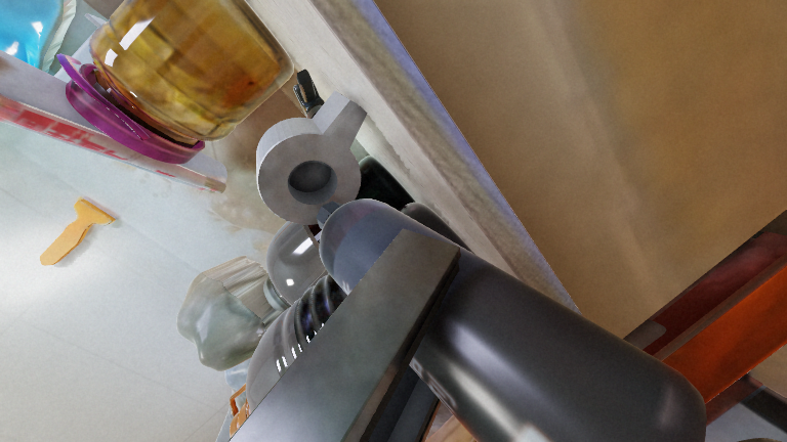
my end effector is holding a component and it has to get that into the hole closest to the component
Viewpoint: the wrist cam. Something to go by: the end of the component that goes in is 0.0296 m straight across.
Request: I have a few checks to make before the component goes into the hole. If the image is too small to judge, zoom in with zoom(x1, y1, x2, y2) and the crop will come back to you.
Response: zoom(250, 130, 420, 300)
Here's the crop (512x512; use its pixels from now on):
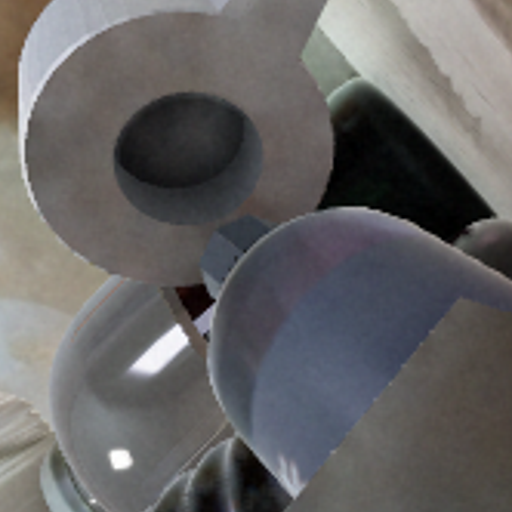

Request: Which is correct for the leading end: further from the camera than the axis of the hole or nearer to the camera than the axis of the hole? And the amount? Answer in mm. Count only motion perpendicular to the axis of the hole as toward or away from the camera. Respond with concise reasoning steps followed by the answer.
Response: Leading end at (244, 258), hole at (191, 162)
Gap along the axis ≈ 19.3 mm
Pushed straight in, it lands at (225, 216)
Its miss has a component of 62.4 px further from the camera
Scale that way ≈ 3.94 px/mm
Offset = 62.4 / 3.94 = 15.8 mm
=> Further, 15.8 mm

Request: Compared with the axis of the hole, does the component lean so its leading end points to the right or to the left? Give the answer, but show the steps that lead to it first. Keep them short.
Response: Leading end at (244, 258)
30 mm back along its center line: (321, 321)
If it were straight, that would be at (281, 342)
The difference has a component of 44.9 px to the right
At about 5.41 px/mm, that's 44.9 / 5.41 = 8.3 mm
Its back end leans asin(8.3 / 30) = 16° that way, so its leading end points to the left
=> Left

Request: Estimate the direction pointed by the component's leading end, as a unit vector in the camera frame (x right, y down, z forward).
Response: [-0.65, -0.41, 0.64]

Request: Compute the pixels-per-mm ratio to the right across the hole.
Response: 4.7

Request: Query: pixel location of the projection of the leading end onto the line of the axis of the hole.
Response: (209, 202)

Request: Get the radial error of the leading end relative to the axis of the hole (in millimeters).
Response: 16.0 mm
